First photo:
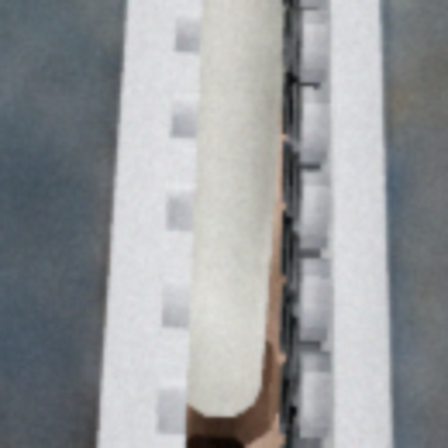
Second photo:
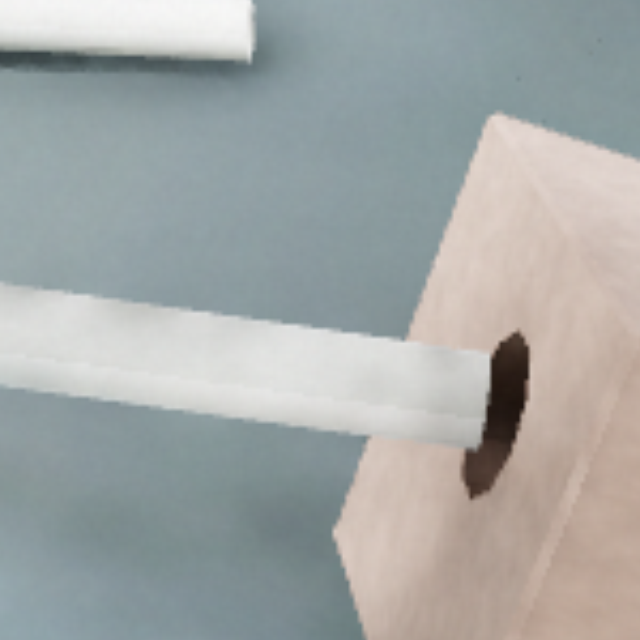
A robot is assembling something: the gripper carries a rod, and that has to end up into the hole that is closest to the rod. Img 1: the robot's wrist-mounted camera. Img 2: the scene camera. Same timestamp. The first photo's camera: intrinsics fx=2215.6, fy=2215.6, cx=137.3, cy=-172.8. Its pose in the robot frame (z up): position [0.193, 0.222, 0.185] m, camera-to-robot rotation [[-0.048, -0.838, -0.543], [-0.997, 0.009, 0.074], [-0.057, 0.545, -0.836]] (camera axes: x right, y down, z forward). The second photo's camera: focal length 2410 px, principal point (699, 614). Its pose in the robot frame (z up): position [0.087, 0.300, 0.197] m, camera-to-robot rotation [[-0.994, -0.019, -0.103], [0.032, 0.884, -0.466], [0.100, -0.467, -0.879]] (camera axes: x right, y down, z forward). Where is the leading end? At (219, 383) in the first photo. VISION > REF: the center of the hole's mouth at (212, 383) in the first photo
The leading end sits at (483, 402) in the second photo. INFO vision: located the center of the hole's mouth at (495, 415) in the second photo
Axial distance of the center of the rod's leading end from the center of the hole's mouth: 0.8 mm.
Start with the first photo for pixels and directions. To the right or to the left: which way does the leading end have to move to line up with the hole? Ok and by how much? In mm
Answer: 0 mm
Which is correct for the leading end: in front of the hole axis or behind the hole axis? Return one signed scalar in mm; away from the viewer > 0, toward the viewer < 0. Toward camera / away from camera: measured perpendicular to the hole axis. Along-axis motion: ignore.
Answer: 0
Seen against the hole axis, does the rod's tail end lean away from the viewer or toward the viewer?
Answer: away
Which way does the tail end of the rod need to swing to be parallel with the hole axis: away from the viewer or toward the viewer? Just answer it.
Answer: toward
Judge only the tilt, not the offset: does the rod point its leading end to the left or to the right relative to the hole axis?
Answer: left
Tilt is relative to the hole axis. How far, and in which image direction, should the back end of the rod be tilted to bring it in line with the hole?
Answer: 2° to the left
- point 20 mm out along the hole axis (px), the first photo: (212, 253)
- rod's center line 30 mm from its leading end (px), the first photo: (237, 52)
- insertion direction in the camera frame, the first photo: [0.03, 0.58, 0.82]
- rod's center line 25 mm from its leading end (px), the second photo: (18, 336)
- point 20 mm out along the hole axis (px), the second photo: (139, 316)
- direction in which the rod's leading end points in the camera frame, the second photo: [0.98, 0.12, 0.16]
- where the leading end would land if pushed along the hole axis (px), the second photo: (497, 405)
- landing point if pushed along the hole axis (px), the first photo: (219, 388)
